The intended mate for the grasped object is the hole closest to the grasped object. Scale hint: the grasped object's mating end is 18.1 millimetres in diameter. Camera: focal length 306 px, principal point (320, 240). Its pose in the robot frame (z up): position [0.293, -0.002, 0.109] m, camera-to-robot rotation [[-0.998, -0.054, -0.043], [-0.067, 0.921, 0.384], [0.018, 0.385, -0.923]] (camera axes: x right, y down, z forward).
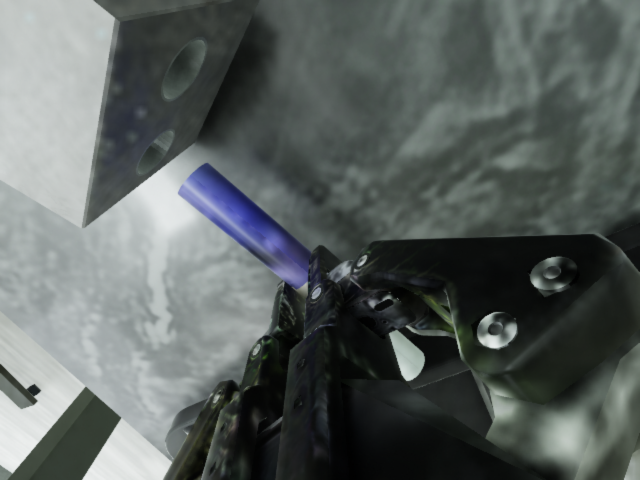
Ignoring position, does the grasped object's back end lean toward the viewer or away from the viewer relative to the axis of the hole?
Toward

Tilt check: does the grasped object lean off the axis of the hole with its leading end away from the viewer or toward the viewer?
Away

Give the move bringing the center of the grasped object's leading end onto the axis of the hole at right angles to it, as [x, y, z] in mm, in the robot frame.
[0.1, 0.2, -0.2]

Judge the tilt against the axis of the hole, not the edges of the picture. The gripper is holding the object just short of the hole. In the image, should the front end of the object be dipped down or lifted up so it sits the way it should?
down

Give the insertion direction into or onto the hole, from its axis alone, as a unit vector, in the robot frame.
[0.82, -0.58, 0.00]

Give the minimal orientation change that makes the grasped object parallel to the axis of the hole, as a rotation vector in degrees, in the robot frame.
[-3, -4, 2]

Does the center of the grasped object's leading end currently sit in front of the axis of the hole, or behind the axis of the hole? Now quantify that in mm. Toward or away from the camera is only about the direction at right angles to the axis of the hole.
0 mm

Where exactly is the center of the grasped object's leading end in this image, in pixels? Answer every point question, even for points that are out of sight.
(192, 178)

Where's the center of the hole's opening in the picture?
(156, 152)

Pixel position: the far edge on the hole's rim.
(162, 157)

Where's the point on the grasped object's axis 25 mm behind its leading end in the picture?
(241, 217)

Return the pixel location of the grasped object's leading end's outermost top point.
(207, 161)

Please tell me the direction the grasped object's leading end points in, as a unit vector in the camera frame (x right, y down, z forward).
[-0.75, -0.64, -0.18]

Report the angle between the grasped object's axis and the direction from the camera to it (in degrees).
76 deg

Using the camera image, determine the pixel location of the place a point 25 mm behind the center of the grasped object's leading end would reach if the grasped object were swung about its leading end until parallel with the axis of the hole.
(243, 214)

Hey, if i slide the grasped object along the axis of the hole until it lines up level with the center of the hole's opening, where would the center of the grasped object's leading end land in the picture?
(156, 152)
